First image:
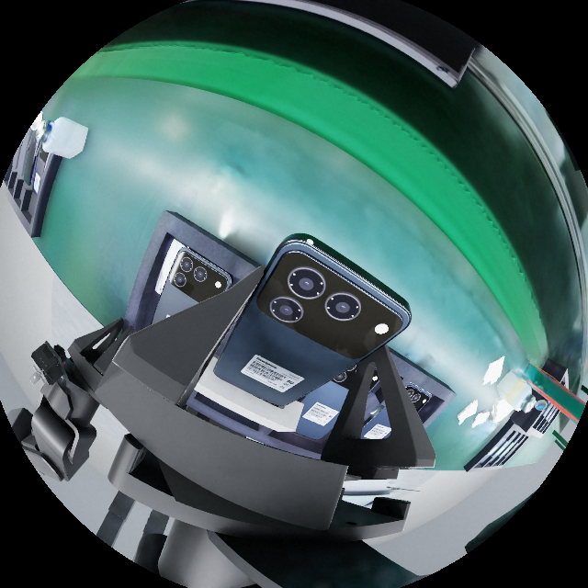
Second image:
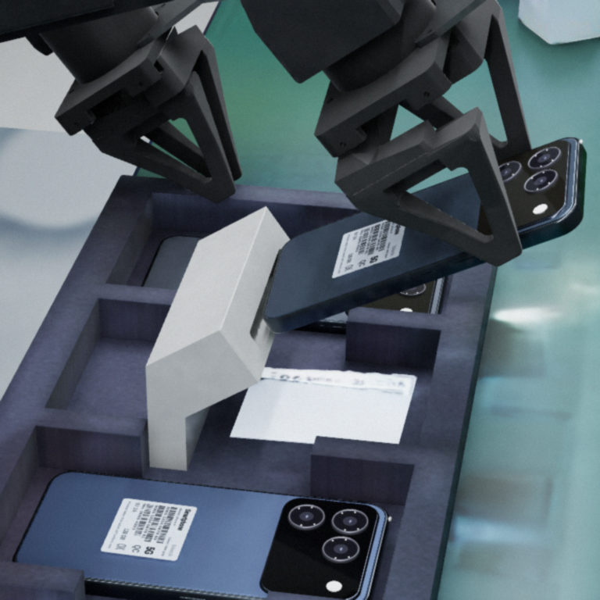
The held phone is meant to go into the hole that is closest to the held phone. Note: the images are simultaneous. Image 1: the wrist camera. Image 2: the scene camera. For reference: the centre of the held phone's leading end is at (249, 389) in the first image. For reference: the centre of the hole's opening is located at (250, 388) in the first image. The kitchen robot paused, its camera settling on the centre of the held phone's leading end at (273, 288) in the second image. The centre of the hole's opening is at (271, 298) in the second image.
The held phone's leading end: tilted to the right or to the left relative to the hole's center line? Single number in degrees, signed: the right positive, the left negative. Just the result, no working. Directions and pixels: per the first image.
-1

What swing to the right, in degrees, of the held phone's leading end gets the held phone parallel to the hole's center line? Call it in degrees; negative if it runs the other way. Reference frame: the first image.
+1

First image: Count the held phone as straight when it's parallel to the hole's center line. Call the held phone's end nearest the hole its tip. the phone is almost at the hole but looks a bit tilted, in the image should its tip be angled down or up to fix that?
its tip should be angled up.

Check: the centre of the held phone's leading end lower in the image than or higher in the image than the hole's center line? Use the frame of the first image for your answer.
lower

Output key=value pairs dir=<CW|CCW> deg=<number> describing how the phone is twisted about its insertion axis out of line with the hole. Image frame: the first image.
dir=CCW deg=2

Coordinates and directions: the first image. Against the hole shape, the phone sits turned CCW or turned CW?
CCW

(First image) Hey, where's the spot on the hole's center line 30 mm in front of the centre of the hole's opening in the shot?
(260, 382)

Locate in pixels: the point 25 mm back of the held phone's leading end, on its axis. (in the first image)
(257, 381)

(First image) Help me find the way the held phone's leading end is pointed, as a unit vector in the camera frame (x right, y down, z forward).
[-0.46, 0.63, 0.62]

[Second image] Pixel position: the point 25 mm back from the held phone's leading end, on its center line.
(319, 271)

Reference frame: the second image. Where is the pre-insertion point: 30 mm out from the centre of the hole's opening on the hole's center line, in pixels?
(322, 273)

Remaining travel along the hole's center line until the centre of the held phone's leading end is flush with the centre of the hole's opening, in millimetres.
3.2 mm

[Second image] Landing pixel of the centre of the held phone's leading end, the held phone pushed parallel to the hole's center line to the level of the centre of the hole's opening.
(268, 291)

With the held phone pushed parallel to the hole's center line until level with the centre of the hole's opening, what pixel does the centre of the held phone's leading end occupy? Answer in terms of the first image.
(248, 389)
